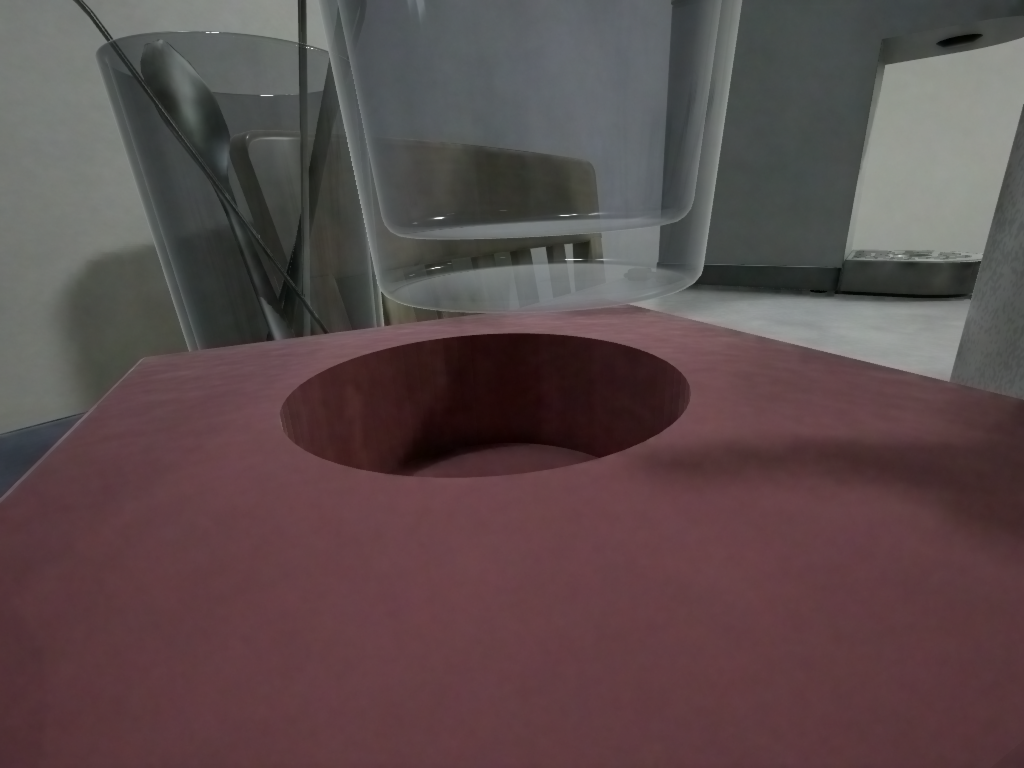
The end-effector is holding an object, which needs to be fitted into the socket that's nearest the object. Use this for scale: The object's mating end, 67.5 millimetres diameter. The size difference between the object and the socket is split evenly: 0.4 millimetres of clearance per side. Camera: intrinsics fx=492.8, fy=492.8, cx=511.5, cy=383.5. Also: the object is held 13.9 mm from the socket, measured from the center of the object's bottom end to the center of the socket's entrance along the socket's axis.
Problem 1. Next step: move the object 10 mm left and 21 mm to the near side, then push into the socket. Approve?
Yes. It's already straight, so go ahead.

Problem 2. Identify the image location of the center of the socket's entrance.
(487, 379)

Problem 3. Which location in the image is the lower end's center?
(537, 282)

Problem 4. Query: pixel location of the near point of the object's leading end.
(549, 315)

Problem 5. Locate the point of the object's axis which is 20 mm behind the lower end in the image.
(533, 178)

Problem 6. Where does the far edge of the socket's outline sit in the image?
(493, 333)

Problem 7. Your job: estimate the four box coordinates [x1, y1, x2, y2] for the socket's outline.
[279, 333, 690, 477]

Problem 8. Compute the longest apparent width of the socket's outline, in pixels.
412

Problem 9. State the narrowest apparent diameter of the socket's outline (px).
142

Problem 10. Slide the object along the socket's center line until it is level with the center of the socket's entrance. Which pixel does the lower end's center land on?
(539, 346)

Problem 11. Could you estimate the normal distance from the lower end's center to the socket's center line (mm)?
23
